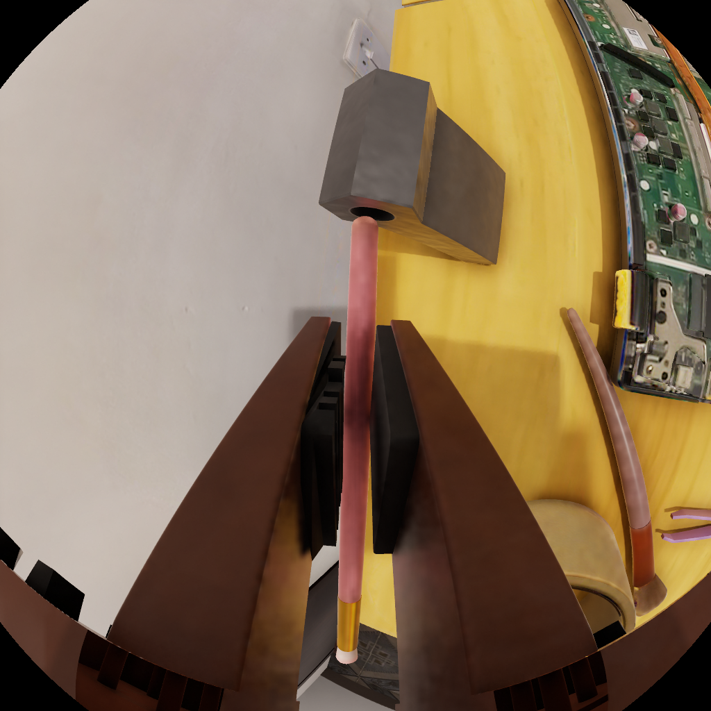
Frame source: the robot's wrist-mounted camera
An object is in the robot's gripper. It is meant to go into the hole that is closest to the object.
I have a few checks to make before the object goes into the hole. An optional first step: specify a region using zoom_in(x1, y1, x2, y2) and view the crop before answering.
zoom_in(270, 180, 430, 340)
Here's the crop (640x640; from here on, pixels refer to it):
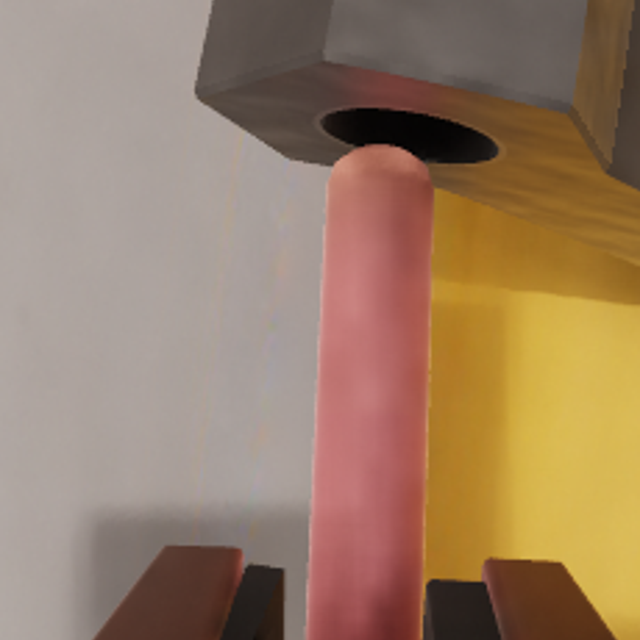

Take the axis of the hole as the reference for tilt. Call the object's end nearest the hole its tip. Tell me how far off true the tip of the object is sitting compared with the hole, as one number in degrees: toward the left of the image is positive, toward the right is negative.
7.2°

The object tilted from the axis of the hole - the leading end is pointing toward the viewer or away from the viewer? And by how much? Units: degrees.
8.6° away

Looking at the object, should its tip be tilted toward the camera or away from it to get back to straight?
toward

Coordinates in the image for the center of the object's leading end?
[381, 152]

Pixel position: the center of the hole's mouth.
[409, 137]

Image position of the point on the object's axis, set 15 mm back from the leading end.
[373, 374]

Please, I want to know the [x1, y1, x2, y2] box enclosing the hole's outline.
[320, 108, 498, 163]

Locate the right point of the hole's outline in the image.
[498, 153]

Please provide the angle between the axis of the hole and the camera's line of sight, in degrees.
73.9

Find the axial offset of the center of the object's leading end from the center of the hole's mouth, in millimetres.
1.4

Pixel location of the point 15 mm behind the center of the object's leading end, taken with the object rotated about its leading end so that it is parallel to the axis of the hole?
[342, 376]

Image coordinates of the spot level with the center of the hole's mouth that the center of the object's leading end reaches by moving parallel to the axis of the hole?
[384, 133]

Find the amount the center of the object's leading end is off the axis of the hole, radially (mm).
1.6
